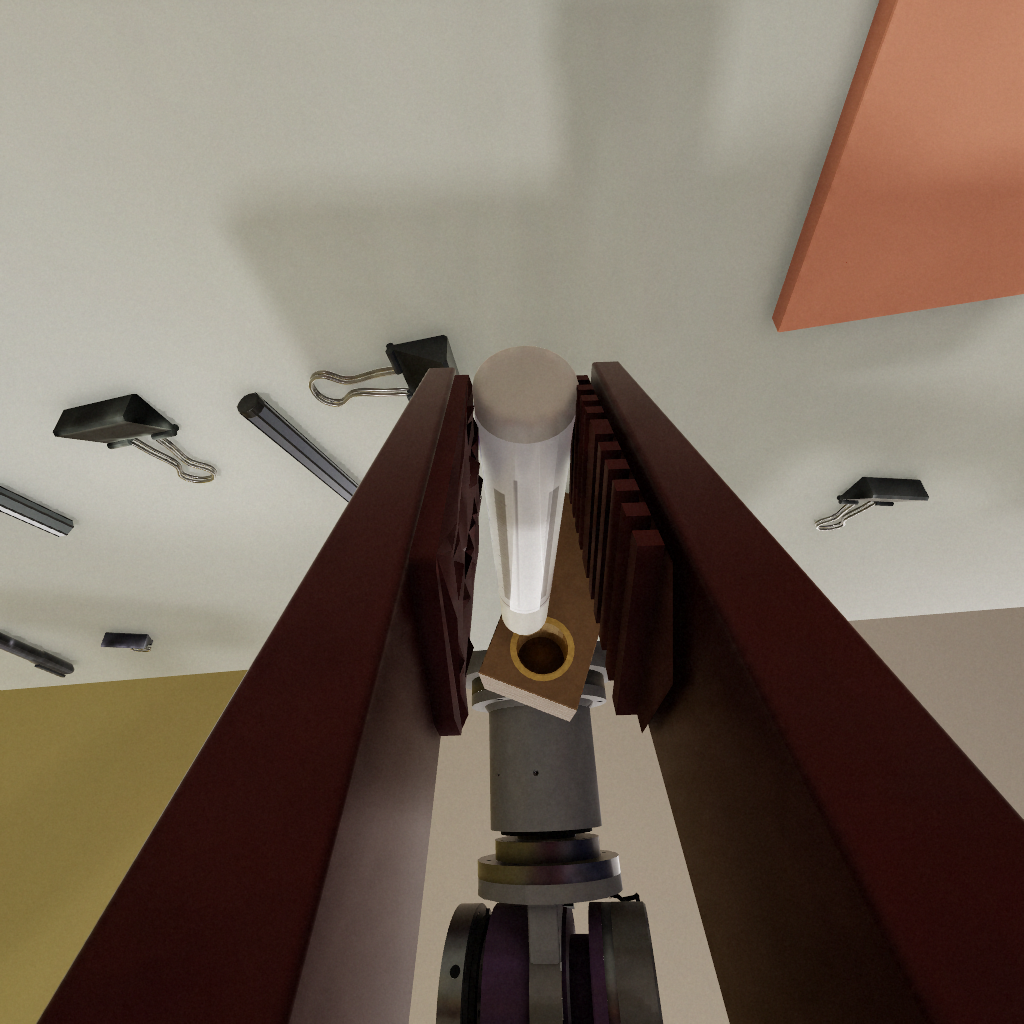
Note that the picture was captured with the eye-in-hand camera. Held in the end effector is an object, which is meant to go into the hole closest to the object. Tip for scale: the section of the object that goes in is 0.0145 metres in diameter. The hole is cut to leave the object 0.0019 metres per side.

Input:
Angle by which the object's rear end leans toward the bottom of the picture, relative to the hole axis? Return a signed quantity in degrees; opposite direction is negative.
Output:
1

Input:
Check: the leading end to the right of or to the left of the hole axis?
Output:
left

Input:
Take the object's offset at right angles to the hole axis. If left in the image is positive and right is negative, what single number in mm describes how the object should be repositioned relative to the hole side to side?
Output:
-6 mm

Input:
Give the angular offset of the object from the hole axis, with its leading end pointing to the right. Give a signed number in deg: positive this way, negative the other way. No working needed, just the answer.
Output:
0

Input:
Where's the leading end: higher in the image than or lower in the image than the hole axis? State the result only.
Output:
higher

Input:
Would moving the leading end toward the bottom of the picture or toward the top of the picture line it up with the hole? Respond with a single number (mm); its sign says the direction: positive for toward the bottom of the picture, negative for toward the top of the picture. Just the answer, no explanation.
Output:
5

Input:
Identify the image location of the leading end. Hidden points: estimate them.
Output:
(524, 613)

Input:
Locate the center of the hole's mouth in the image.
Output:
(542, 647)

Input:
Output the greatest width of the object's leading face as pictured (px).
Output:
46 px

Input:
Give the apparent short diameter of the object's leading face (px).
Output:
44 px

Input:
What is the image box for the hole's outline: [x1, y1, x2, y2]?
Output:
[516, 622, 568, 674]

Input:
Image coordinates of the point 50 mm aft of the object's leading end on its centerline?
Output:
(524, 549)

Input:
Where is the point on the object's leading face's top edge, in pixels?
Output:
(524, 591)

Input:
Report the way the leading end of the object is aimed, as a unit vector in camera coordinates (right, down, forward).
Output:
[0.02, 0.47, 0.88]

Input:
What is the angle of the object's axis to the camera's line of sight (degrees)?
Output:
17°

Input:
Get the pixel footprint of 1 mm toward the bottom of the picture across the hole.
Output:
2.8

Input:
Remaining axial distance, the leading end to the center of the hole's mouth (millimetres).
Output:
Can't tell exactly when looking along the axis: roughly 12 to 31 mm. A look from the side would help.

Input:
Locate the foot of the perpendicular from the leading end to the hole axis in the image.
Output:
(544, 629)

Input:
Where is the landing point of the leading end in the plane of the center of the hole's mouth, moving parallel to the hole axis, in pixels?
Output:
(524, 632)
